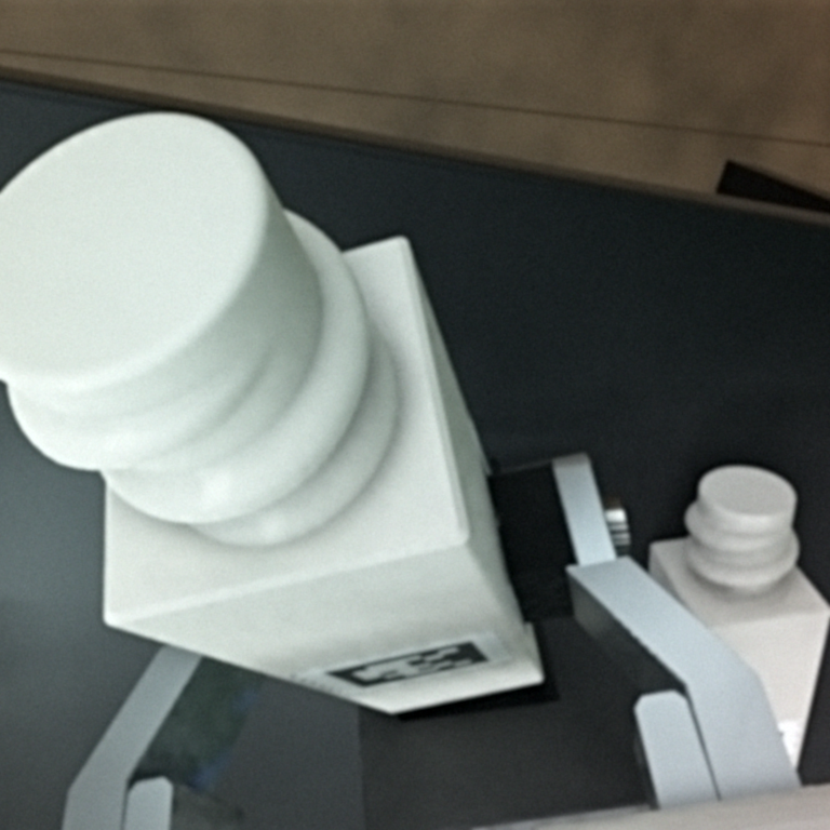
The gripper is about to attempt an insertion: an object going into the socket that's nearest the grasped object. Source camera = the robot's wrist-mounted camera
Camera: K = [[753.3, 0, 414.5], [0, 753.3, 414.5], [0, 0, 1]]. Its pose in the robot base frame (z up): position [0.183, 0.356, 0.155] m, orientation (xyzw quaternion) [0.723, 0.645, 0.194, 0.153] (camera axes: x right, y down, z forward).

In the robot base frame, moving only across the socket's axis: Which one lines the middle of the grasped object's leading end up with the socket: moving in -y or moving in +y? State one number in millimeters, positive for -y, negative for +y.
-3.2
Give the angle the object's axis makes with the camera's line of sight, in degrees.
14.0
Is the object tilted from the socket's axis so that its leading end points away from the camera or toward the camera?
Away
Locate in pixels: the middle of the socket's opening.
[466, 633]
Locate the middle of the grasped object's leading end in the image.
[450, 617]
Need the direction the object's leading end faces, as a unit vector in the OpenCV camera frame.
[0.21, 0.42, 0.88]
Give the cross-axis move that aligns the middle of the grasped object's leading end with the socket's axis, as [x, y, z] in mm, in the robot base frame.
[0.2, 3.2, 0.4]
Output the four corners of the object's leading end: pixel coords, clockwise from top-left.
[367, 561], [508, 528], [544, 680], [389, 713]
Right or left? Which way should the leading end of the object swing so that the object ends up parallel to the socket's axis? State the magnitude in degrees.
8.8 degrees left
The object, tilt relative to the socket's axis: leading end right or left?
Right
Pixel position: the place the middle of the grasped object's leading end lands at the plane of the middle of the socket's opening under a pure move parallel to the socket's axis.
[451, 633]
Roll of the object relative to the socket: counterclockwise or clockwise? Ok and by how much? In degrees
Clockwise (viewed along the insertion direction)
1.7 degrees counterclockwise
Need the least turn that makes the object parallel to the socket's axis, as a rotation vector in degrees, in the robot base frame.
[-4, -11, -10]
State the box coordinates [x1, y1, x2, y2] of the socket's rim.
[383, 554, 560, 722]
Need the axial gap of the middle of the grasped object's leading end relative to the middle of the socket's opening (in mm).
8.1
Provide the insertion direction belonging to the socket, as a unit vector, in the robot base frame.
[0.92, 0.00, -0.39]
